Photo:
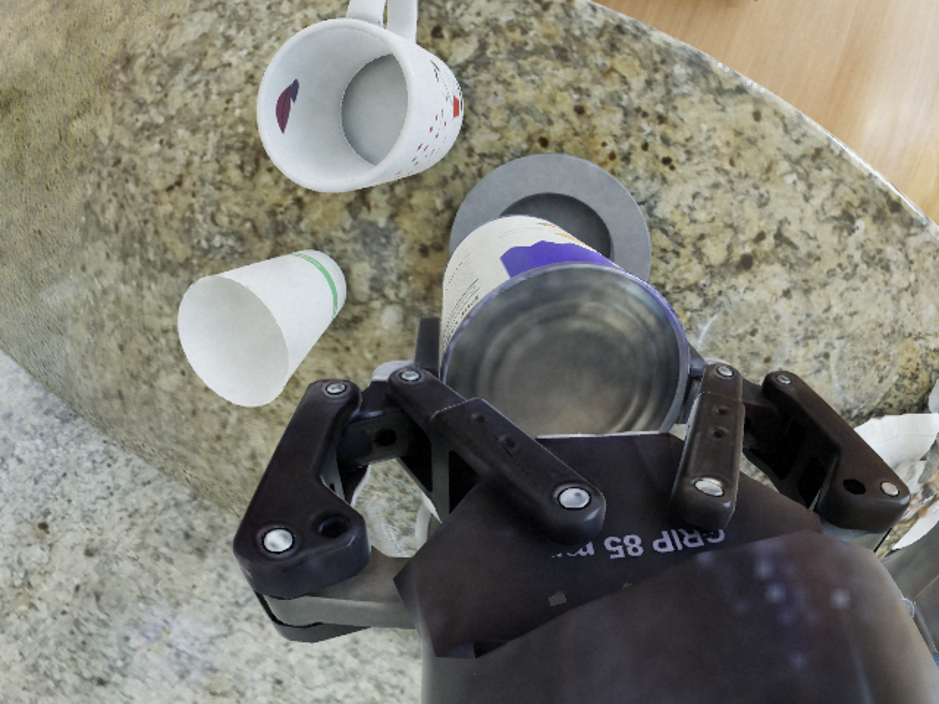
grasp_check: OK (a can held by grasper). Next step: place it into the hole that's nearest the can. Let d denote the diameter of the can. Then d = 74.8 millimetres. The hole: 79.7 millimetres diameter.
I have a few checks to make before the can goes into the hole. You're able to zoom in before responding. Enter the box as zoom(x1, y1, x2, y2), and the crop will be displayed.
zoom(340, 110, 730, 500)
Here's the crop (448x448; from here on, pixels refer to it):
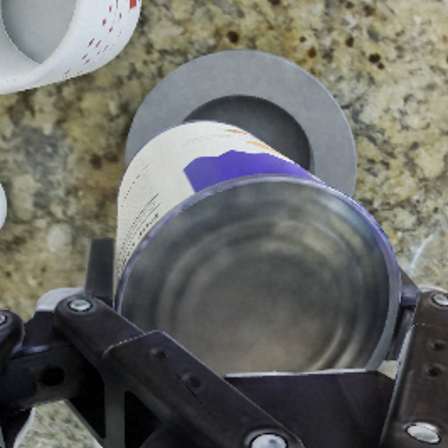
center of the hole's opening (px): (240, 168)
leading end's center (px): (203, 205)
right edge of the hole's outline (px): (314, 174)
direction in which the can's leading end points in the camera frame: [-0.04, -0.39, 0.92]
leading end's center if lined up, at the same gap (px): (235, 203)
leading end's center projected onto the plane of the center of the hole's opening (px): (214, 171)
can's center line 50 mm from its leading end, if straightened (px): (189, 249)

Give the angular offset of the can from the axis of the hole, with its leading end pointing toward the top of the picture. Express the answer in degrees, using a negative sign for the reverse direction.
-3.1

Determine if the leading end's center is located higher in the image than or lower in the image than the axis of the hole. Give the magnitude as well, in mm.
lower, 2.1 mm

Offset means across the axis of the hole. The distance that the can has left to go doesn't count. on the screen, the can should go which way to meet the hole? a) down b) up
b

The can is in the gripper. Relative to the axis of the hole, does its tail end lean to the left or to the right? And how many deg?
right, 13.4°

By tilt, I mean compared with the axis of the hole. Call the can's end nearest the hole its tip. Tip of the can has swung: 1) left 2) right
1
